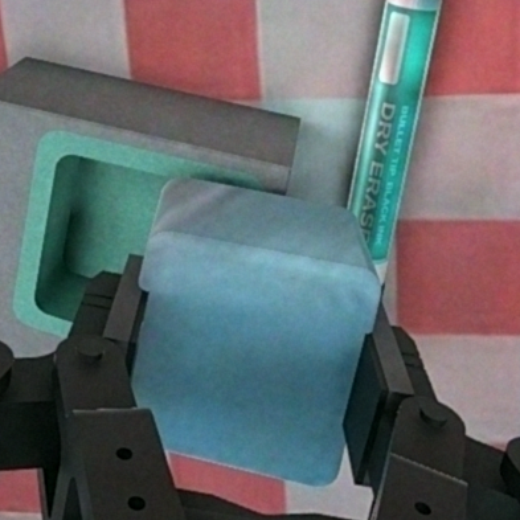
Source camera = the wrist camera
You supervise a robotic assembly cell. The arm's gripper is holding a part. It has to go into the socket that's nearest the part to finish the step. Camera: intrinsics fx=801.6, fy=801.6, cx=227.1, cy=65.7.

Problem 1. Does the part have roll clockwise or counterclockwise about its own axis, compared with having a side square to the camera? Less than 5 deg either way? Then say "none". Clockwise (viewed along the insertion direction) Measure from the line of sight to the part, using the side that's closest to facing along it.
Clockwise
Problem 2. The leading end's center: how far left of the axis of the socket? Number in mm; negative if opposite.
-29.7
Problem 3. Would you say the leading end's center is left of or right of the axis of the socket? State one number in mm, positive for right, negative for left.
29.7
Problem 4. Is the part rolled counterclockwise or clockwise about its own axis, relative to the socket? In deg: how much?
0 deg
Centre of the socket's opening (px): (133,259)
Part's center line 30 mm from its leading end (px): (242,344)
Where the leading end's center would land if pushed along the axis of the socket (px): (246,268)
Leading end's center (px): (242,282)
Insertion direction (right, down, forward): [0.14, -0.26, 0.95]
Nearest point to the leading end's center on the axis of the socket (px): (126,273)
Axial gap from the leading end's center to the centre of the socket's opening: 7.3 mm
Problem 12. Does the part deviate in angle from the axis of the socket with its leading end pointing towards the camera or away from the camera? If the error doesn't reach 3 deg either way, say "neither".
Away
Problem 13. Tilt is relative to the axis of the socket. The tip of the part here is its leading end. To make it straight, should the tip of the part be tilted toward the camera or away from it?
The tip should be tilted 6° toward the camera.
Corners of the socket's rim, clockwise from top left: (53,149), (246,194), (210,364), (31,318)
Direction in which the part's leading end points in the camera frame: [0.02, -0.20, 0.98]
